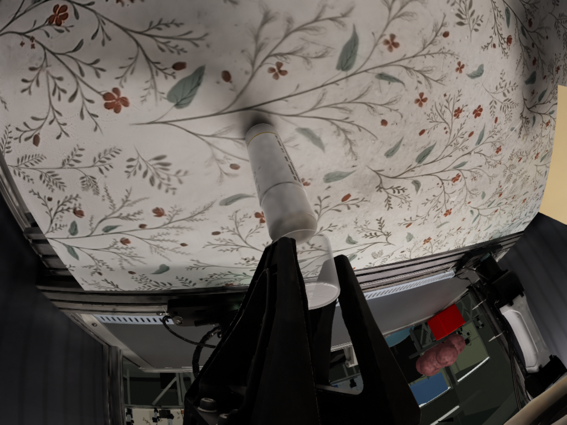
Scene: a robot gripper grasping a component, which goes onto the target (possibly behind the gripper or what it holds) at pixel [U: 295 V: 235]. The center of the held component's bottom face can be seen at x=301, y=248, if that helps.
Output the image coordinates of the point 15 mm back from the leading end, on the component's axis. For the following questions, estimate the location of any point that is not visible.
x=306, y=276
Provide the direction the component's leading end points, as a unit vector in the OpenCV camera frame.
[-0.08, -0.70, 0.71]
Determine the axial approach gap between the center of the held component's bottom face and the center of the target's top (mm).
6
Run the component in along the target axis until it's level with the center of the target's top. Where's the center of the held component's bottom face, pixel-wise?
x=298, y=238
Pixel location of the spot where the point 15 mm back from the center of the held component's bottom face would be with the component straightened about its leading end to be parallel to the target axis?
x=311, y=275
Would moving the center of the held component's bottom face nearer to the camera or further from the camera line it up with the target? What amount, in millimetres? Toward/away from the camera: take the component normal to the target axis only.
3 mm nearer
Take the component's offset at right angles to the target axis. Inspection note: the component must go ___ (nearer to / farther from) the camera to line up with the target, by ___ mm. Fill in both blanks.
Nearer to, 3 mm
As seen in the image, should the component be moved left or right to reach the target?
Left
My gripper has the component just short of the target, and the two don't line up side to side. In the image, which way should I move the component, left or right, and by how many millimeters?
Left, 1 mm
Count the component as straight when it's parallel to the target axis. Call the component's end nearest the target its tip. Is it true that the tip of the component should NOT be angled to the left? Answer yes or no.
no
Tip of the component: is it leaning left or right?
Right.
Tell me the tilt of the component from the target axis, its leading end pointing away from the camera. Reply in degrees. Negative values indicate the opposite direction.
3
